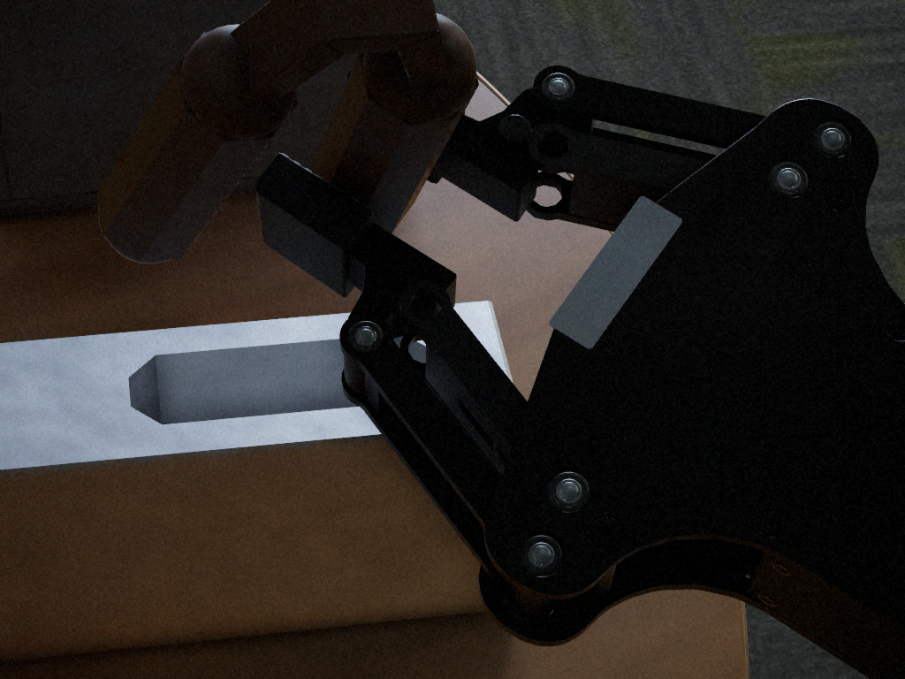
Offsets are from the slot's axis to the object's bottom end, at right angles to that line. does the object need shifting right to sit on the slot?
yes

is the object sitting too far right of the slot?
no

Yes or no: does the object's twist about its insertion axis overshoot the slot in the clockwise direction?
No

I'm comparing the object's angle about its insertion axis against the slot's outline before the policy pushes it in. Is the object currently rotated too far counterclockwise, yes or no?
Yes.

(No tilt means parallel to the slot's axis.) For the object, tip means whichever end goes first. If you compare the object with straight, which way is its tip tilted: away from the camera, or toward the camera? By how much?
Away from the camera, 33 degrees

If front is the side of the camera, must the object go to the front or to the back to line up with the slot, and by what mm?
To the front, 3.4 mm.

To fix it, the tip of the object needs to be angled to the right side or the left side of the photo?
It needs to be angled to the right side.

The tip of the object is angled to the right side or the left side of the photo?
It is angled to the left side.
